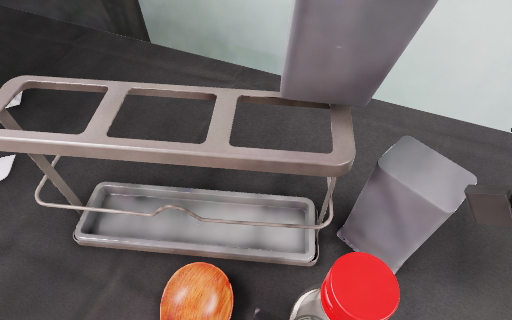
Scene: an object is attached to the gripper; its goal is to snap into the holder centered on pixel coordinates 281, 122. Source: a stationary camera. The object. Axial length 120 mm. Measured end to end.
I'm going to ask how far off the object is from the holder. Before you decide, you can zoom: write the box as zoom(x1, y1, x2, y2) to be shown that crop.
zoom(130, 0, 400, 270)
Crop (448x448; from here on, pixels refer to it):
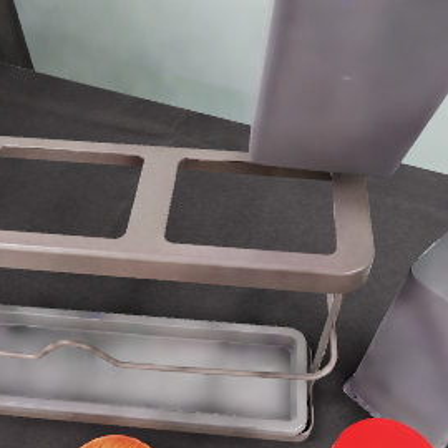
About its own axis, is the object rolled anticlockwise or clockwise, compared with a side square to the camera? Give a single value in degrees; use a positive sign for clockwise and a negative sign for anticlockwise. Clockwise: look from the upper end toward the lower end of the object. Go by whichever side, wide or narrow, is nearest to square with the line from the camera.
-15.7
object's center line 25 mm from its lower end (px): (338, 84)
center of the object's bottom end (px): (322, 127)
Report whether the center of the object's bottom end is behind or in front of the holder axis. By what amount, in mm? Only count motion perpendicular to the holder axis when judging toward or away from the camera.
behind, 40 mm
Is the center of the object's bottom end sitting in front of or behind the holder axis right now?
behind
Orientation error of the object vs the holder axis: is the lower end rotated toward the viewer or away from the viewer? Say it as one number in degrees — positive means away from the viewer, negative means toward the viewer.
15.0
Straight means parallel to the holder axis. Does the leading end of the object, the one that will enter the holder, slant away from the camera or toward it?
away
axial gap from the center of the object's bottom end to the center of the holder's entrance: 8 mm
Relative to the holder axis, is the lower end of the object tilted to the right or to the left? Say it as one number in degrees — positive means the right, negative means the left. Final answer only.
-4.9
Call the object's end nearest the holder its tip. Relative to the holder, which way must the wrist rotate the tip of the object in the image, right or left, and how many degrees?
Right, 4.9 degrees
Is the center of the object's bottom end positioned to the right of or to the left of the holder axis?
right
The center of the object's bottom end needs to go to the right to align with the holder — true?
no
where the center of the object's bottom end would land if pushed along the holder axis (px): (319, 142)
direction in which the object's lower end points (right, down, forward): [-0.03, 0.37, 0.93]
